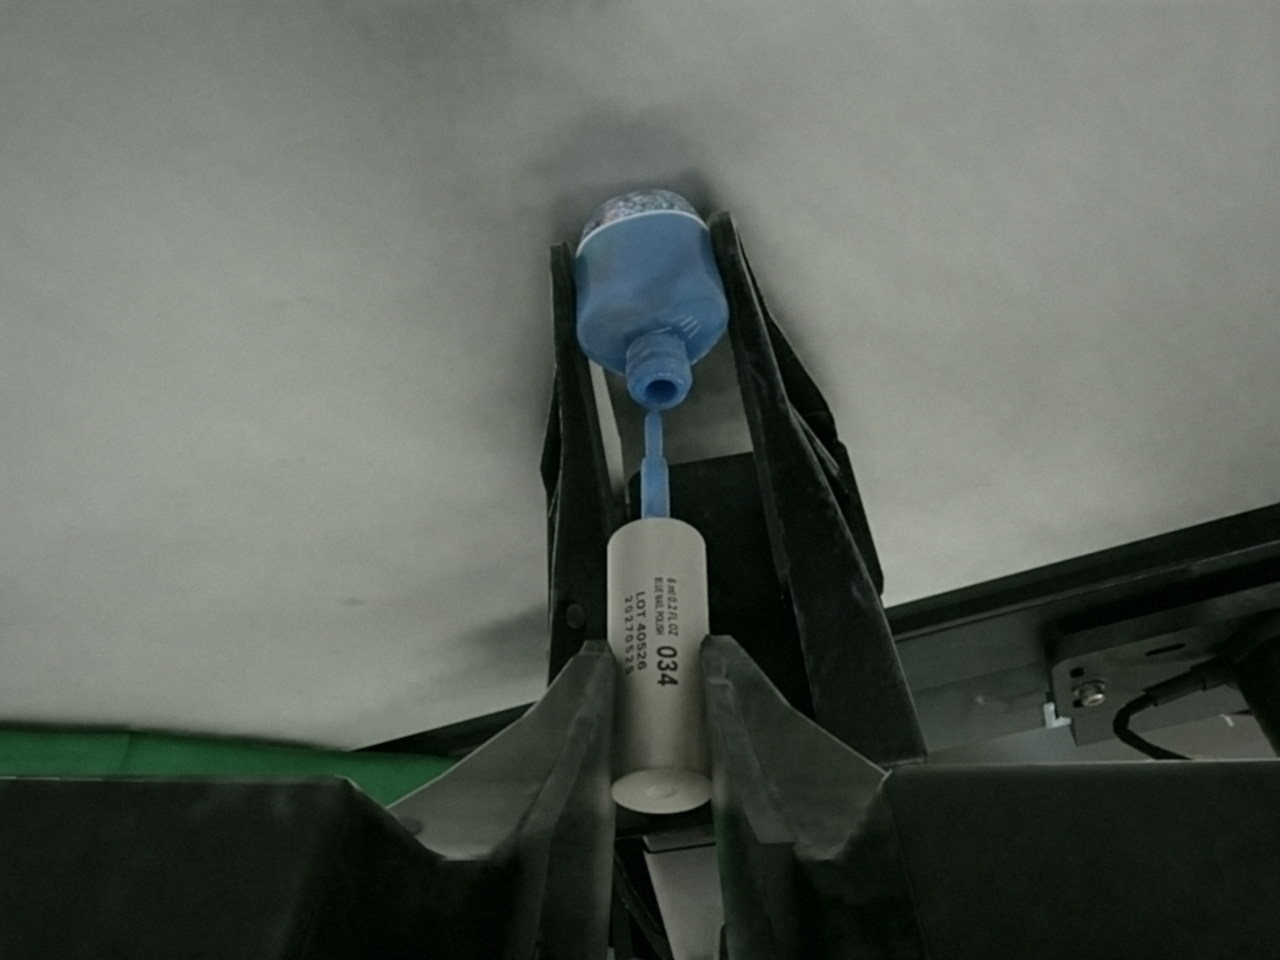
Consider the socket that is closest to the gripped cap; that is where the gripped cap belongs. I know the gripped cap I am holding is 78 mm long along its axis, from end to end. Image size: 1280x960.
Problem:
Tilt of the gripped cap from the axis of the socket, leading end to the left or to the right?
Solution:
Right

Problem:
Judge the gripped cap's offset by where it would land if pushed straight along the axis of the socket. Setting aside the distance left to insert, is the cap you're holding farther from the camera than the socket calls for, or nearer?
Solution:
Farther

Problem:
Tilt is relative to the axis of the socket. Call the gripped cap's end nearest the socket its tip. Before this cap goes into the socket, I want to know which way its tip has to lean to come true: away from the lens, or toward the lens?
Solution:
Toward the lens

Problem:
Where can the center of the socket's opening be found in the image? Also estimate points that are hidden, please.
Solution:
(660, 391)

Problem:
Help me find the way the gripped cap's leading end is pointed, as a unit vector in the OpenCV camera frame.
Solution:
[-0.01, -0.73, 0.68]

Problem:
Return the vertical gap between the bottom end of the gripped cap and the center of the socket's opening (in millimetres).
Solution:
2 mm

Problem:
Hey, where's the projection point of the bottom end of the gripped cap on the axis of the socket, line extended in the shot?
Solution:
(661, 397)

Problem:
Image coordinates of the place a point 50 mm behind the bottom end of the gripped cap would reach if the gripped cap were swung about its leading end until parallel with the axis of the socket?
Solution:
(682, 636)

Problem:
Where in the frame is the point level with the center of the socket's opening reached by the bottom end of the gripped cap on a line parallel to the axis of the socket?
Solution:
(652, 407)

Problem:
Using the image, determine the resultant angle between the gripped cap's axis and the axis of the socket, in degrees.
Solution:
6°
